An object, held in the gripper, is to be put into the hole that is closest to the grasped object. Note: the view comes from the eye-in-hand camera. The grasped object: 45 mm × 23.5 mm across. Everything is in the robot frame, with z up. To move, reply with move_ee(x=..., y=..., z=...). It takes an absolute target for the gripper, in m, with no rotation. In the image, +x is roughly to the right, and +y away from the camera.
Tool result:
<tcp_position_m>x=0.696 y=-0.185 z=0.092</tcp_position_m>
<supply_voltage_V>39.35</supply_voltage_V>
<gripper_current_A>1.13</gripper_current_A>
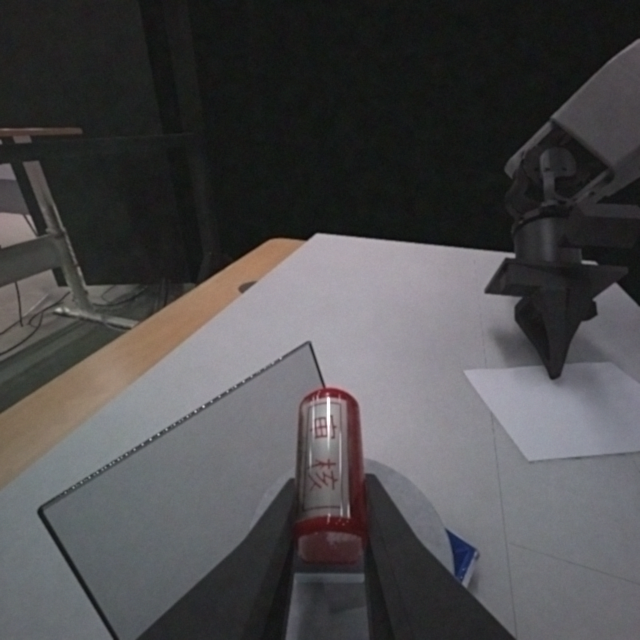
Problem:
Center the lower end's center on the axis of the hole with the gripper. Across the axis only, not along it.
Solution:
move_ee(x=0.704, y=-0.187, z=0.092)
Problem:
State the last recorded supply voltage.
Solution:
39.35 V
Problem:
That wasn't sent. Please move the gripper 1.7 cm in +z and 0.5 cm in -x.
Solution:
move_ee(x=0.691, y=-0.185, z=0.109)
